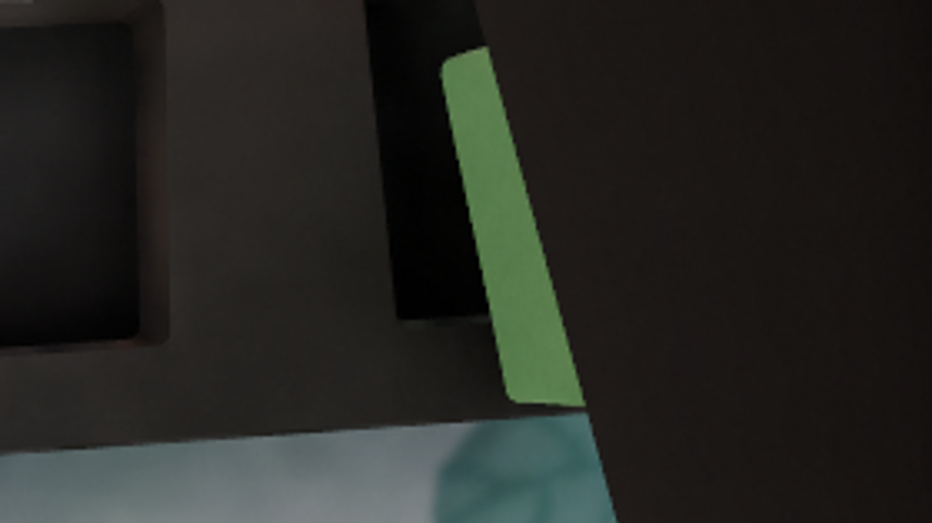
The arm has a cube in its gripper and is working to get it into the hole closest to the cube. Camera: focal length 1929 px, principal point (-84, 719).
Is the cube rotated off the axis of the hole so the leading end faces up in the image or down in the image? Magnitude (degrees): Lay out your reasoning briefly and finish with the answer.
Leading end at (620, 208)
10 mm back along its center line: (664, 201)
If it were straight, that would be at (658, 205)
The difference has a component of 3.1 px up in the image
At about 9.75 px/mm, that's 3.1 / 9.75 = 0.3 mm
Its tail end leans asin(0.3 / 10) = 2° that way, so its leading end points down in the image
So: 2° down
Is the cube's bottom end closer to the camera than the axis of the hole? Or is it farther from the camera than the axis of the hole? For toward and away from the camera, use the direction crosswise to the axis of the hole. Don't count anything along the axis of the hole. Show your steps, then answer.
Leading end at (620, 208), hole at (534, 147)
Gap along the axis ≈ 7.9 mm
Pushed straight in, it lands at (592, 210)
Its miss has a component of 55.3 px farther from the camera
Scale that way ≈ 8.72 px/mm
Offset = 55.3 / 8.72 = 6.3 mm
So: Farther
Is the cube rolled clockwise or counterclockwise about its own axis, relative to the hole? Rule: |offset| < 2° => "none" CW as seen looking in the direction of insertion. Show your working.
Across its leading end, its midline runs from (603, 31) to (636, 379)
Matched to the hole, that would run from (620, 29) to (620, 381)
So it's rolled about 6° counterclockwise
So: Counterclockwise
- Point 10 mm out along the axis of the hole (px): (567, 141)
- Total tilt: 5°
